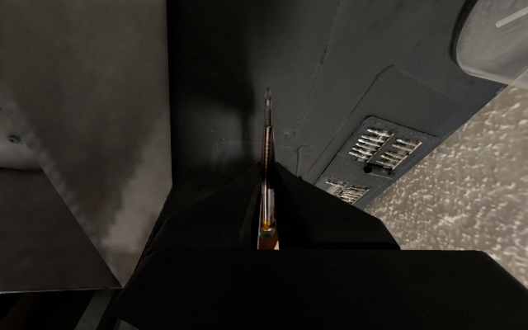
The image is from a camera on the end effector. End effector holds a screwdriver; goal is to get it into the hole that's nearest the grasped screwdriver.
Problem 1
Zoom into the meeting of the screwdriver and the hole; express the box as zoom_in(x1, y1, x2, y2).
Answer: zoom_in(230, 160, 330, 260)
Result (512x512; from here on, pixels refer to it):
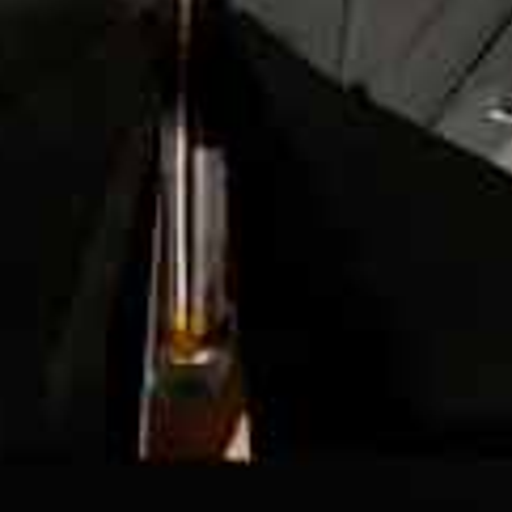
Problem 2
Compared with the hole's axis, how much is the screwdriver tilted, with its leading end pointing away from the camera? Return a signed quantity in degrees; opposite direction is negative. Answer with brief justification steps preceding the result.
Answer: If it were straight, the screwdriver would be seen about 29° from end-on
It's seen about 36° from end-on
Its tail end leans 36 - 29 = 7° further from the camera, so its leading end points nearer to the camera
=> -7
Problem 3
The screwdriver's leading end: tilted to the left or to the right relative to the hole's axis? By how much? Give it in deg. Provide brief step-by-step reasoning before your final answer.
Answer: Leading end at (193, 332)
50 mm back along its center line: (194, 101)
If it were straight, that would be at (189, 130)
The difference has a component of 6.6 px to the right
At about 7.59 px/mm, that's 6.6 / 7.59 = 0.9 mm
Its tail end leans asin(0.9 / 50) = 1° that way, so its leading end points to the left
=> Left, 1°
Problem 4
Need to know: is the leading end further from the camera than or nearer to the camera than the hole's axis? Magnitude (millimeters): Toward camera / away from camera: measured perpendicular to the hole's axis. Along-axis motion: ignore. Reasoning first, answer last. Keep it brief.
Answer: Leading end at (193, 332), hole at (184, 356)
Gap along the axis ≈ 4.8 mm
Pushed straight in, it lands at (193, 347)
Its miss has a component of 9.1 px further from the camera
Scale that way ≈ 5.54 px/mm
Offset = 9.1 / 5.54 = 1.6 mm
=> Further, 1.6 mm
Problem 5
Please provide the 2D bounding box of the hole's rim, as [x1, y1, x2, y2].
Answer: [142, 317, 227, 399]
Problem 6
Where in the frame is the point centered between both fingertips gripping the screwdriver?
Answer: (193, 50)
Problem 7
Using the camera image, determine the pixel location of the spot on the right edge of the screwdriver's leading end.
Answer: (233, 332)
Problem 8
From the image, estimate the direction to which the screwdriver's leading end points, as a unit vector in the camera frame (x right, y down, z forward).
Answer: [0.01, 0.83, 0.55]
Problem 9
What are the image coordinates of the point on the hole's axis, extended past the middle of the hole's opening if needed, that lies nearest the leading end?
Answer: (184, 342)
